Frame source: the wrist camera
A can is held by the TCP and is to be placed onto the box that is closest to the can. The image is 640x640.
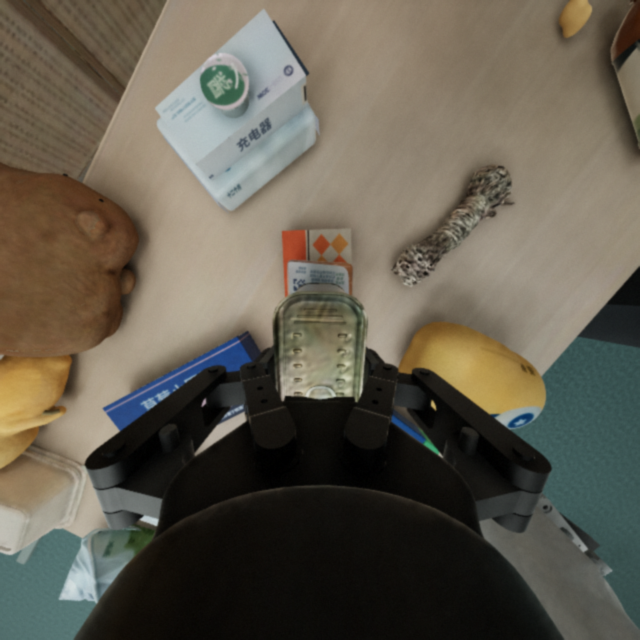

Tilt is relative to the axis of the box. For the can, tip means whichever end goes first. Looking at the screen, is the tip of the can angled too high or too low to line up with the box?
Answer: Too high
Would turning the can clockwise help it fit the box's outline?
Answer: No.
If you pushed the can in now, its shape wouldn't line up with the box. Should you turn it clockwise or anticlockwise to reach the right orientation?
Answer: Turn it anticlockwise.
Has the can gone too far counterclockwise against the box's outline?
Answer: No
